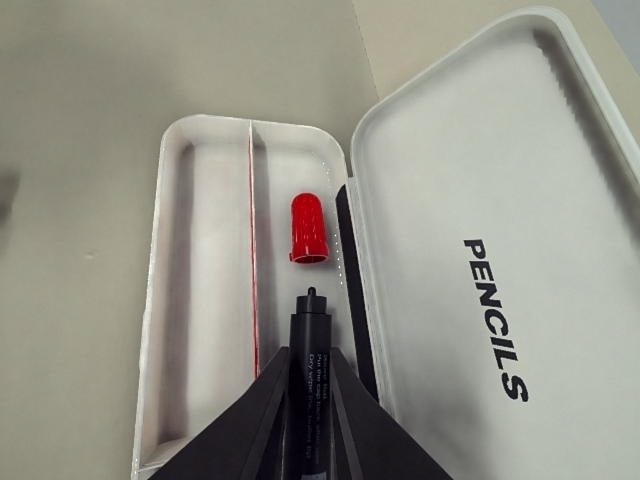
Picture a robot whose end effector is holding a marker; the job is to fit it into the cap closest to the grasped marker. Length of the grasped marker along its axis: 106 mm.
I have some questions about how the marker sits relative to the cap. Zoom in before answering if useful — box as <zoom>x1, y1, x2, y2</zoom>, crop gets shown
<zoom>170, 210, 400, 440</zoom>
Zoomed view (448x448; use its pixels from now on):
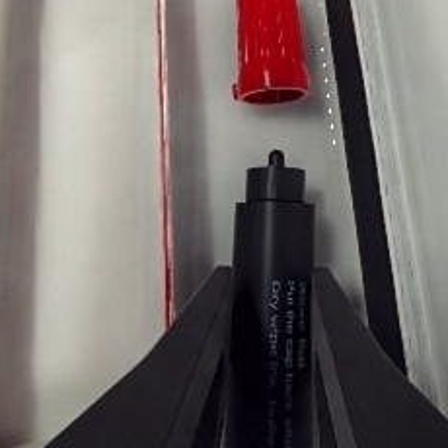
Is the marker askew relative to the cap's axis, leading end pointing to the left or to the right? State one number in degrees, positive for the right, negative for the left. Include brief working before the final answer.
Leading end at (276, 148)
50 mm back along its center line: (269, 398)
If it were straight, that would be at (297, 394)
The difference has a component of 27.8 px to the left
At about 4.96 px/mm, that's 27.8 / 4.96 = 5.6 mm
Its back end leans asin(5.6 / 50) = 6° that way, so its leading end points to the right
Answer: 6
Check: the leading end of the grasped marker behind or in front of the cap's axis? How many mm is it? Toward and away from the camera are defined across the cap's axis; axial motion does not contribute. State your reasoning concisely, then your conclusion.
Leading end at (276, 148), cap at (273, 96)
Gap along the axis ≈ 13.0 mm
Pushed straight in, it lands at (272, 94)
Its miss has a component of 2.2 px toward the viewer
Scale that way ≈ 0.96 px/mm
Offset = 2.2 / 0.96 = 2.3 mm
Answer: in front, 2.3 mm
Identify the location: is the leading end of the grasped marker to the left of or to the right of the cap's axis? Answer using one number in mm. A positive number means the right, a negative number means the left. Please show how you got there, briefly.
Leading end at (276, 148), cap at (273, 96)
Gap along the axis ≈ 13.0 mm
Pushed straight in, it lands at (272, 94)
Its miss has a component of 1.5 px to the left
Scale that way ≈ 4.12 px/mm
Offset = 1.5 / 4.12 = 0.4 mm
Answer: -0.4
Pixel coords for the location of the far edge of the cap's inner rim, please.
(274, 103)
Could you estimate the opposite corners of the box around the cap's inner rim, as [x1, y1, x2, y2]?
[243, 89, 304, 103]
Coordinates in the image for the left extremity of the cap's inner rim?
(243, 99)
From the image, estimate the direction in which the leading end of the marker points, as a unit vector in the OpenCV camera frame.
[0.02, -0.94, 0.34]
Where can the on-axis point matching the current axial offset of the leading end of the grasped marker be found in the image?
(278, 150)
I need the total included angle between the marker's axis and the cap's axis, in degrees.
7°
